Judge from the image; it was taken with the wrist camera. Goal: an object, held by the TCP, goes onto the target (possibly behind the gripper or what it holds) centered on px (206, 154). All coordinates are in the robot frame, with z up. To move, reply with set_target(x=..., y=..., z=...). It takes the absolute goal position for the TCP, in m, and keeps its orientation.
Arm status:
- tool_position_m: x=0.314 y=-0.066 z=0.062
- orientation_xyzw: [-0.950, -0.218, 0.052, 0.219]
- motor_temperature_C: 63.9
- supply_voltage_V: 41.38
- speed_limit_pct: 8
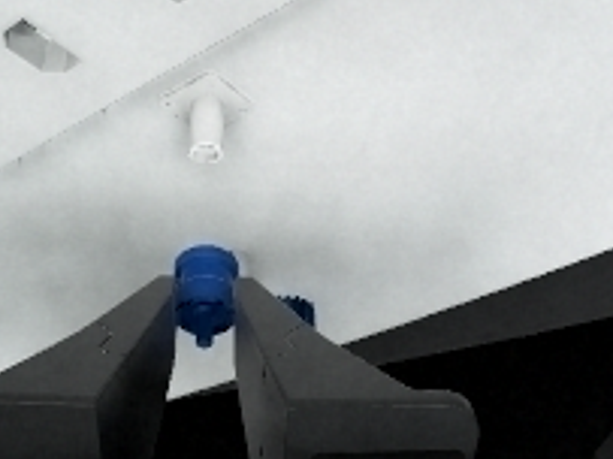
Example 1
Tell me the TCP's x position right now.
0.314

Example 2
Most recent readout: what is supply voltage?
41.38 V

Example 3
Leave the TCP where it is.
set_target(x=0.314, y=-0.066, z=0.062)

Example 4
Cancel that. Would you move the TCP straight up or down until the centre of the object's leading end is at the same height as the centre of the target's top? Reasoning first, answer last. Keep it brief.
Now at x=0.314 y=-0.066 z=0.062
Move by x=0.000 y=0.000 z=-0.031
x: 0.314 + 0.000 = 0.314
y: -0.066 + 0.000 = -0.066
z: 0.062 - 0.031 = 0.031
=> set_target(x=0.314, y=-0.066, z=0.031)
